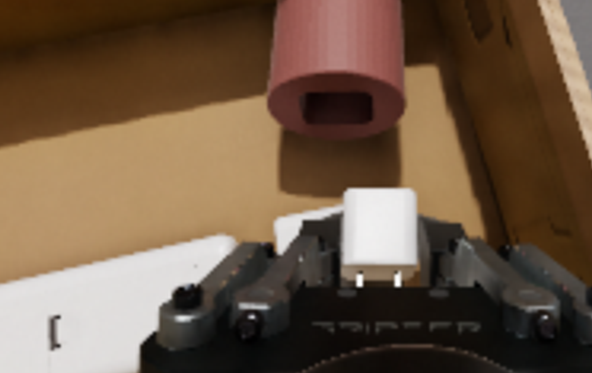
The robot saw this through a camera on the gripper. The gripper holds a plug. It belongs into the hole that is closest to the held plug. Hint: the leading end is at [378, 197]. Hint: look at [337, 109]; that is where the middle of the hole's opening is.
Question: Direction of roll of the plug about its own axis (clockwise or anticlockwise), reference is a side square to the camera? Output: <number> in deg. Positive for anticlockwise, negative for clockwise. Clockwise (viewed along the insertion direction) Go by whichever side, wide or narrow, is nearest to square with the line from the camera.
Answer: -2.8
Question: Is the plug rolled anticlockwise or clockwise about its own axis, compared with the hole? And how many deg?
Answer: Clockwise, 4.2 degrees
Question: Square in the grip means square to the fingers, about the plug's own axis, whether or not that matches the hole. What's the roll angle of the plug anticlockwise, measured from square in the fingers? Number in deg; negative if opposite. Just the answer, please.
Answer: -0.8
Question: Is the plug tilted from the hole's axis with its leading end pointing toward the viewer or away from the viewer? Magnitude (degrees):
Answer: Toward, 1.9 degrees
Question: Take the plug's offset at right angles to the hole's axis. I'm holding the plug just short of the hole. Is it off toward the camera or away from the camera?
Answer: It's off away from the camera.
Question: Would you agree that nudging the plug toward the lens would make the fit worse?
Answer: No
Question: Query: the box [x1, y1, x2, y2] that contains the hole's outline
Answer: [296, 90, 374, 125]
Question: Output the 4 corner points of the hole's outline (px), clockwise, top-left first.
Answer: [296, 92], [372, 90], [374, 123], [304, 125]
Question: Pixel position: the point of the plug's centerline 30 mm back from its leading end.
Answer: [378, 280]
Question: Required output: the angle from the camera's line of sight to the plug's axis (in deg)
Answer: 70.7 degrees
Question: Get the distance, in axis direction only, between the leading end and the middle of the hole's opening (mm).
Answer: 32 mm
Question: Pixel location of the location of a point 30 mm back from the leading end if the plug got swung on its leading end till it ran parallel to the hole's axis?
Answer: [380, 279]
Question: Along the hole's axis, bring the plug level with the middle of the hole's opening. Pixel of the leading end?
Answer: [377, 121]
